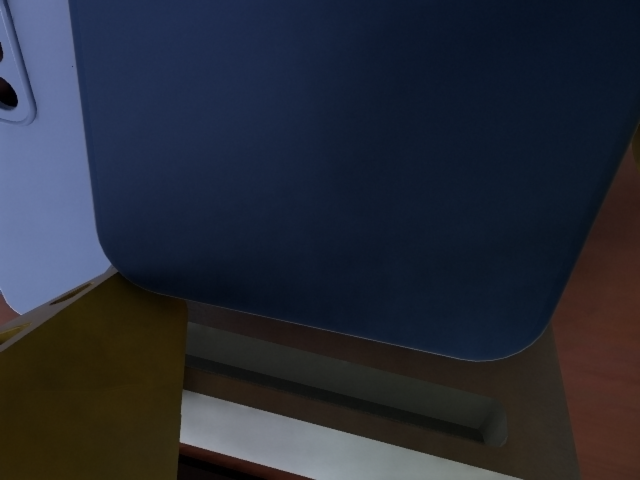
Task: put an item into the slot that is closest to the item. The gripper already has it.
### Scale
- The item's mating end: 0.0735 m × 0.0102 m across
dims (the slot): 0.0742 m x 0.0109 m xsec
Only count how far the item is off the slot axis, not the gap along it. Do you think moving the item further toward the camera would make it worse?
Yes
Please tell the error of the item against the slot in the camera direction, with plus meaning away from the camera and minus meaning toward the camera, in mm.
-3.0 mm
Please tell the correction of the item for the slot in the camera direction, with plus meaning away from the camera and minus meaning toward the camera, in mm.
+3.0 mm
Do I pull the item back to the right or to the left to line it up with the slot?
right
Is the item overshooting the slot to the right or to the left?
left
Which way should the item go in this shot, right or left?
It should go right.
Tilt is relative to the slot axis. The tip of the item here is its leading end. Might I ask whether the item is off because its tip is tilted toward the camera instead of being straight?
Yes
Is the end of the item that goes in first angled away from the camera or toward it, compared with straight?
toward
